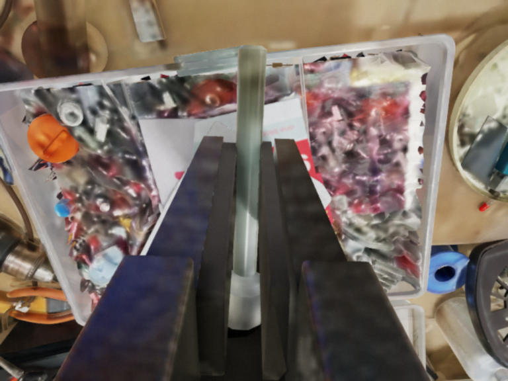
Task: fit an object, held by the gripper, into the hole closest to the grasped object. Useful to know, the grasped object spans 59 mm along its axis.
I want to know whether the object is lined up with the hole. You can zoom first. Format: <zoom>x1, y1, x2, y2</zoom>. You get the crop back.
<zoom>40, 71, 350, 381</zoom>
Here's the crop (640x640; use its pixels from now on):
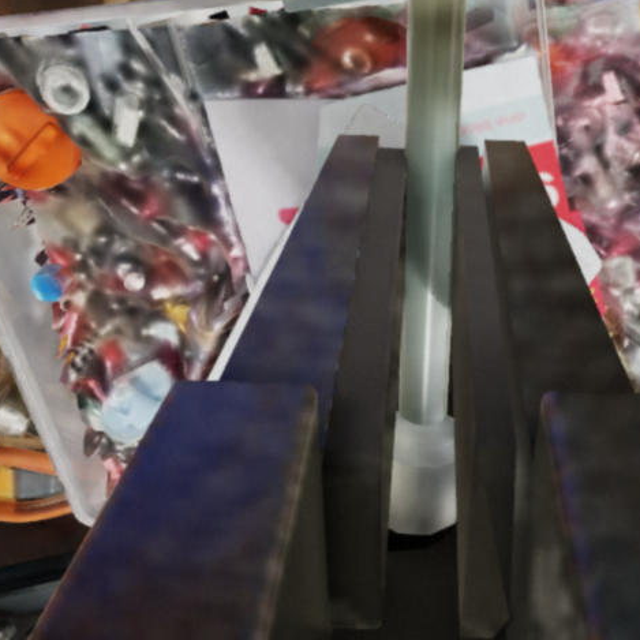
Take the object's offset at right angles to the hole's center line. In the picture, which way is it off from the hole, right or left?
right
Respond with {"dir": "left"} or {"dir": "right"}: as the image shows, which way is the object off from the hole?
{"dir": "right"}
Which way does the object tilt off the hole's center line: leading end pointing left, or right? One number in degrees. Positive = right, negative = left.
-9.2
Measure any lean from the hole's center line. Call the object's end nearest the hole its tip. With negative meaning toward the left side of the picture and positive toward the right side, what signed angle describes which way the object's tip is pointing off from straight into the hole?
-9.2°
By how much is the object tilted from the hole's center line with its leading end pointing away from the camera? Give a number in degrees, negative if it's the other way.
-4.3
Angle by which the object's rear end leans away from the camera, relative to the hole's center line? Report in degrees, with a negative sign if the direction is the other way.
+4.3
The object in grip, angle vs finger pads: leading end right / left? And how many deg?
Left, 1.5°
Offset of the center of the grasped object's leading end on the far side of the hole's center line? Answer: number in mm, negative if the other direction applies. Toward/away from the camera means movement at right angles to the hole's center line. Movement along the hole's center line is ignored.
-7.0
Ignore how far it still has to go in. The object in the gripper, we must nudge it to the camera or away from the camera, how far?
Away from the camera, 7.0 mm.
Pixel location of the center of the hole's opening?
[407, 508]
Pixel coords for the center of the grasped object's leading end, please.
[414, 512]
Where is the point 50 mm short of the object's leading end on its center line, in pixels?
[444, 53]
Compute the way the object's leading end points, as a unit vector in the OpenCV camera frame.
[-0.07, 0.94, 0.34]
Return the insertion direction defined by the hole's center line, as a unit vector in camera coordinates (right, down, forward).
[0.08, 0.90, 0.42]
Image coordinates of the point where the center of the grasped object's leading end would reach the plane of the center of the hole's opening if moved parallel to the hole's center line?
[419, 551]
